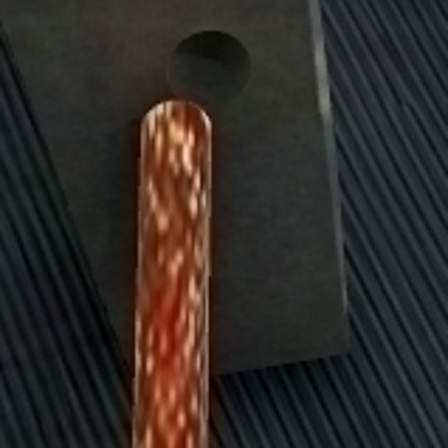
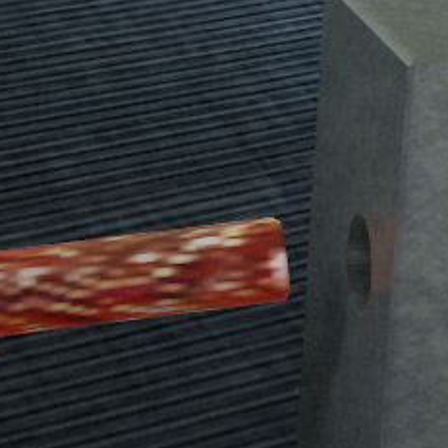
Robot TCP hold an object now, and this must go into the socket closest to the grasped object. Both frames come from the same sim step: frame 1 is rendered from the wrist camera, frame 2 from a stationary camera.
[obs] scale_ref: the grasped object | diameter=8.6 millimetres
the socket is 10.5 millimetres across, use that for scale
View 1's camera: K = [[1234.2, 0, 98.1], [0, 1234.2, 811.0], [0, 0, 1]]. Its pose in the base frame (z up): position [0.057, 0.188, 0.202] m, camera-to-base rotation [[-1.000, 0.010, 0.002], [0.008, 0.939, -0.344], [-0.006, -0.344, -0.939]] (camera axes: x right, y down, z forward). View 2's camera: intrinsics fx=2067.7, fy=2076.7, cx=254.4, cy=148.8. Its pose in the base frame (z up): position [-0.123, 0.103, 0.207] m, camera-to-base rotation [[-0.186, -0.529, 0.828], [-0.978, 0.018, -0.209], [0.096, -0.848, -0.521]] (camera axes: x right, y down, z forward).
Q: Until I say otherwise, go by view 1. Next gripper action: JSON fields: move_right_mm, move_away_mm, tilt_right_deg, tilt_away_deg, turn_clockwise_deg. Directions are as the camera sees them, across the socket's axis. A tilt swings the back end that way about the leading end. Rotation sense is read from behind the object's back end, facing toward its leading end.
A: {"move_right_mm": 4.1, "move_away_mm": -1.6, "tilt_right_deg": 2, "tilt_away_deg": -8, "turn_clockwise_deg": 0}
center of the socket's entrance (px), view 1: (208, 70)
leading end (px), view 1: (175, 125)
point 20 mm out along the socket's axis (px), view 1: (210, 193)
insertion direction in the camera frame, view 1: [0.02, -0.94, 0.34]
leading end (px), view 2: (282, 258)
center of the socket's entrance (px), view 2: (359, 264)
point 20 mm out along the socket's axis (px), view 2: (163, 267)
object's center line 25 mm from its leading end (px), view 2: (39, 288)
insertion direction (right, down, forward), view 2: [0.98, -0.01, 0.19]
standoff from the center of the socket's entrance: 7.0 mm
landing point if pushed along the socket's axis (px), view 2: (348, 257)
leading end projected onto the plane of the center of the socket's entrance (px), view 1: (175, 83)
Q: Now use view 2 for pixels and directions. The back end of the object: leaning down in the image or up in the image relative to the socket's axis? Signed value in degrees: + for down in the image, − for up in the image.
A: 6
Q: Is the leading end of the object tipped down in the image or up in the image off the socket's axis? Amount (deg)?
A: up, 6 degrees
